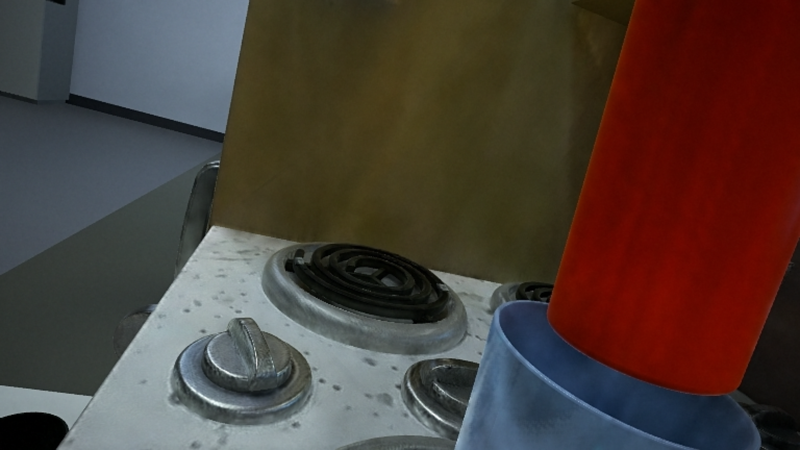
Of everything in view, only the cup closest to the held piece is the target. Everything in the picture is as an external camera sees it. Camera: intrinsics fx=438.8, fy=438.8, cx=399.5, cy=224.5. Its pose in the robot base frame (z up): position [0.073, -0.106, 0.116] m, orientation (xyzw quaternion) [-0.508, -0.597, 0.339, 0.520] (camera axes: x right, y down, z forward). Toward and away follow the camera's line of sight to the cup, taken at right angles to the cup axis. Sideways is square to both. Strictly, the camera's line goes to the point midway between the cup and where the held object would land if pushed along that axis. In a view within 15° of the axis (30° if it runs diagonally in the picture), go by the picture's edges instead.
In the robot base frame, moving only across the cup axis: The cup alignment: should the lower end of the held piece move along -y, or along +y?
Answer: -y
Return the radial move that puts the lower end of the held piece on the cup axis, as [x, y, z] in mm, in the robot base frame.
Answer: [-0.6, -2.0, 0.0]
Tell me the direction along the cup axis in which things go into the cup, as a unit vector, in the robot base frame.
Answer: [0.00, 0.00, -1.00]
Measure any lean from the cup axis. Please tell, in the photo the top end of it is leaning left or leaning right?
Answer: left
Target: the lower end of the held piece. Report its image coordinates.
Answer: (632, 347)
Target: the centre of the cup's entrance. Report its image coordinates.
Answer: (613, 361)
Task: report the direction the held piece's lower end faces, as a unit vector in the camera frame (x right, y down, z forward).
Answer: [-0.20, 0.96, 0.20]
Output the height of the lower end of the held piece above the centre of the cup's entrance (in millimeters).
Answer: 4.1 mm
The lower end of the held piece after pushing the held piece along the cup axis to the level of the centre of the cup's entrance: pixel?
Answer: (624, 365)
